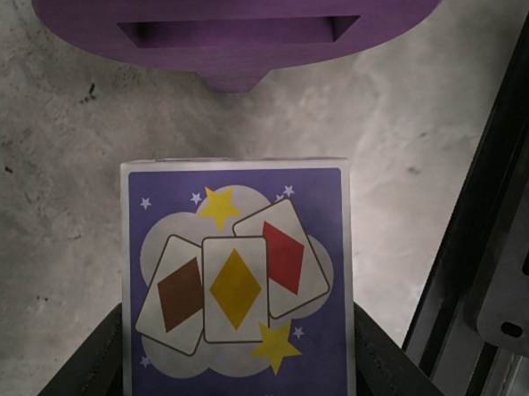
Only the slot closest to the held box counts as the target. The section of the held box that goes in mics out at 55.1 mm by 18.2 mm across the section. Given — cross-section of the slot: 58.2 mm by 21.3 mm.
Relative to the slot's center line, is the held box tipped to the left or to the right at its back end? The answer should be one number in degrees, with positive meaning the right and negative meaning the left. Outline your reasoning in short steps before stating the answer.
Leading end at (234, 157)
50 mm back along its center line: (238, 349)
If it were straight, that would be at (240, 348)
The difference has a component of 2.4 px to the left
At about 3.82 px/mm, that's 2.4 / 3.82 = 0.6 mm
Its back end leans asin(0.6 / 50) = 1° that way, so its leading end points to the right
=> -1
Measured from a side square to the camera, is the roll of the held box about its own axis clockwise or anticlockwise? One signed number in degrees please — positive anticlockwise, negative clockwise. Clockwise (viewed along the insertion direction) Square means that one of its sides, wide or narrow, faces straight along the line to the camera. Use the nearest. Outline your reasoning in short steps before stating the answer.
Across its leading end, its midline runs from (129, 160) to (338, 155)
Square to the camera, that would run from (130, 160) to (338, 155)
So it's rolled about 1° clockwise
=> -1
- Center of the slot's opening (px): (237, 33)
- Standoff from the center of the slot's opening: 33.0 mm
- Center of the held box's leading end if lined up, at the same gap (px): (241, 157)
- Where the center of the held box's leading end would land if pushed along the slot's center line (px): (229, 33)
